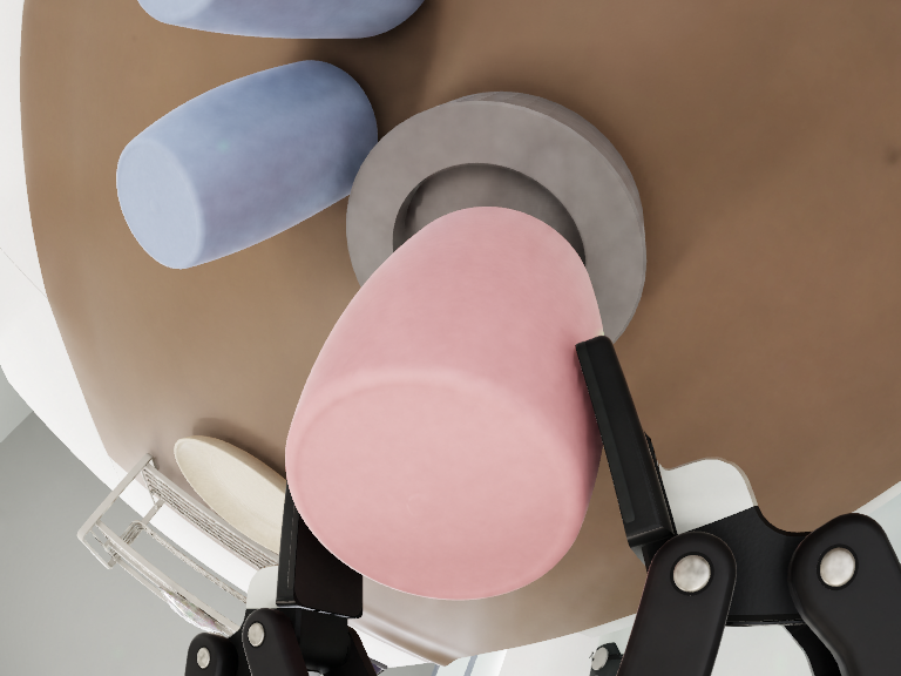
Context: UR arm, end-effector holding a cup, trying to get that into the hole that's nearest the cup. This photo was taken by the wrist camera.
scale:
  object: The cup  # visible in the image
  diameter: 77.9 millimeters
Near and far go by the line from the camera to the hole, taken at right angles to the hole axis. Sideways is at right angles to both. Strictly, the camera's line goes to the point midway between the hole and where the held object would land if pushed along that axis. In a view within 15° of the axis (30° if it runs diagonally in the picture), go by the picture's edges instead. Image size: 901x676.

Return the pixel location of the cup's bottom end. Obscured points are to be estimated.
[488, 313]
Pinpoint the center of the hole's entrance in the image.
[484, 261]
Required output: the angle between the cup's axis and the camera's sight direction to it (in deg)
19°
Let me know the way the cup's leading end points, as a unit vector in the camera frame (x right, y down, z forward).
[0.17, -0.36, 0.92]
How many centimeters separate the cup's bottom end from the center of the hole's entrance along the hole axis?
2.80 cm
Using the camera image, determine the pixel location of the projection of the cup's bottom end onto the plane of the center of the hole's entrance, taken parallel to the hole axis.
[506, 277]
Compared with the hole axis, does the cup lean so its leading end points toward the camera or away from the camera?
away
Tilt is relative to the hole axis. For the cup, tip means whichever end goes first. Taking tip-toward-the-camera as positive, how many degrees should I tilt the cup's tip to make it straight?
18 degrees
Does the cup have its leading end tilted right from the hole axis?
no
